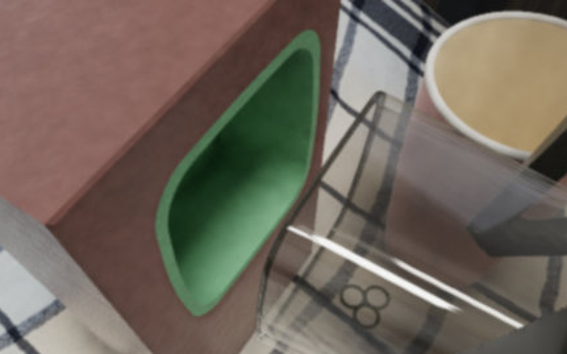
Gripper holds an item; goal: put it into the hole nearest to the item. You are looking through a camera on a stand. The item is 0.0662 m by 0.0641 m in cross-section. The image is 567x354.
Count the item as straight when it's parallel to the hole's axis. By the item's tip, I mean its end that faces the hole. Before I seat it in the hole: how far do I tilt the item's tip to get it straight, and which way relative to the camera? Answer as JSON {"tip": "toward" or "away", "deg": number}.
{"tip": "away", "deg": 4}
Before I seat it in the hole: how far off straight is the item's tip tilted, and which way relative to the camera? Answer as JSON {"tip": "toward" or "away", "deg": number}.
{"tip": "toward", "deg": 4}
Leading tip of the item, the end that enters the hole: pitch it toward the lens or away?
Away
